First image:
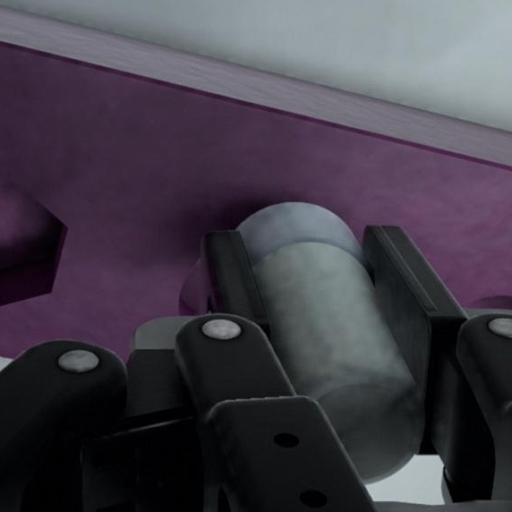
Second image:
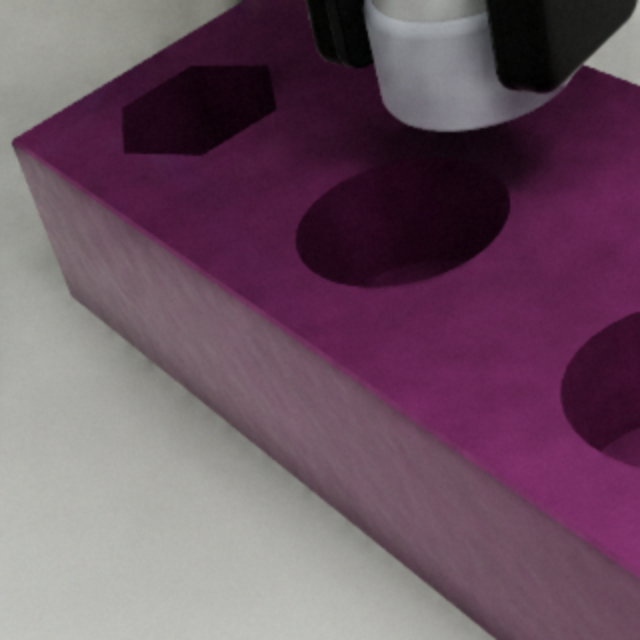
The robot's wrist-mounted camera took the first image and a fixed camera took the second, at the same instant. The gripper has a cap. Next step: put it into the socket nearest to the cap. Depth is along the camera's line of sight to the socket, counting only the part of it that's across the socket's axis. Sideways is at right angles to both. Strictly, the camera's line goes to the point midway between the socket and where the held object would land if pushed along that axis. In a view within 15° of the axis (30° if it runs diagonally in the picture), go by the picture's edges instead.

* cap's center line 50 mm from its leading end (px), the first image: [355, 427]
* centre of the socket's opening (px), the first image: [250, 304]
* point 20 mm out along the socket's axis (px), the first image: [266, 355]
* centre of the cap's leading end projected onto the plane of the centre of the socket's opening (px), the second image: [492, 164]
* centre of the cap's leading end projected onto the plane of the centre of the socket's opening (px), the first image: [276, 235]

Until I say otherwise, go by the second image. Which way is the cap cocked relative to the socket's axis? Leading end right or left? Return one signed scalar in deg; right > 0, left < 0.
+0.6
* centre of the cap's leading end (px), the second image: [478, 77]

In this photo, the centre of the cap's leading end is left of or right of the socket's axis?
right

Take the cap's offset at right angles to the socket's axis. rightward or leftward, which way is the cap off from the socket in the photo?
rightward
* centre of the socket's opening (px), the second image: [400, 220]
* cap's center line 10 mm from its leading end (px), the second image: [467, 9]
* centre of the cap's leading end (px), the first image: [289, 265]

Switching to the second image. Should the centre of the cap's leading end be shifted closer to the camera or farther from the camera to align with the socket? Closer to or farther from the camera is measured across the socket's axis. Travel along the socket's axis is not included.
closer

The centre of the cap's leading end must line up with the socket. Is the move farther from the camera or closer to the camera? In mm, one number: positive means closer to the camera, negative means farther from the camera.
+8.2
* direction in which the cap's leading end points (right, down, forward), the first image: [0.00, -0.32, 0.95]

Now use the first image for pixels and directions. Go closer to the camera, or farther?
Farther.

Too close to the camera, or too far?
Too close.
